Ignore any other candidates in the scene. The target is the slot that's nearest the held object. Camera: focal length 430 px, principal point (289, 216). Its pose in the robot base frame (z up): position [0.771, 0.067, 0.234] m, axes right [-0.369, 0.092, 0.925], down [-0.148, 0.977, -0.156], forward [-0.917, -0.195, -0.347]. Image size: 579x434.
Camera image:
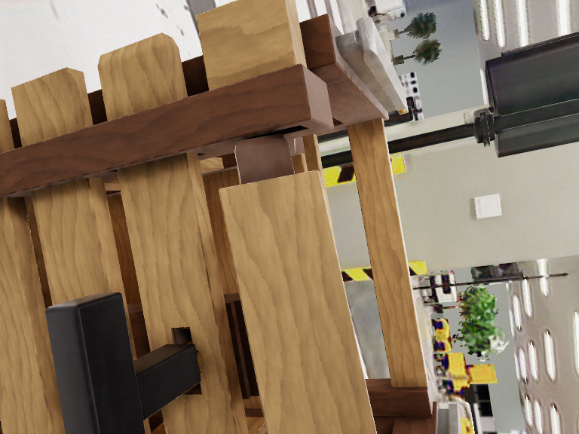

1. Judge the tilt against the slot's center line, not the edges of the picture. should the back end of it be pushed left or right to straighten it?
left
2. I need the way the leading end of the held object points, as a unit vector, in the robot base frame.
[0.14, -0.99, -0.07]
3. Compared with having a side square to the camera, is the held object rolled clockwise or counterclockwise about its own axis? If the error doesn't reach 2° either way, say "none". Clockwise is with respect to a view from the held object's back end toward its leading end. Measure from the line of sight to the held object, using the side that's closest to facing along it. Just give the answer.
clockwise
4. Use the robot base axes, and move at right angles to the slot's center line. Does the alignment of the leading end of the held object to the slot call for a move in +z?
yes
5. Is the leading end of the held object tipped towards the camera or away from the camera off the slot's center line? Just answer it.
away
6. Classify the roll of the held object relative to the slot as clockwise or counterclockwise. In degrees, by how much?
clockwise, 26.2°
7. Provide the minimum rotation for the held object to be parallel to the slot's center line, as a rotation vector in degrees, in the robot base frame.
[-4, -1, 5]
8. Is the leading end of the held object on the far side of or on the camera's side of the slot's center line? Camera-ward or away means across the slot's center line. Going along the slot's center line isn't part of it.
camera's side
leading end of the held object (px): (259, 139)
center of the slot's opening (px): (273, 134)
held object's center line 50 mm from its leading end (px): (305, 360)
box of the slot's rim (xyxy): [240, 126, 305, 142]
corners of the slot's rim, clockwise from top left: (240, 140), (297, 126), (305, 128), (250, 142)
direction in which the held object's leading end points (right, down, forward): [-0.21, -0.97, 0.09]
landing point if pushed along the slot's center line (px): (258, 134)
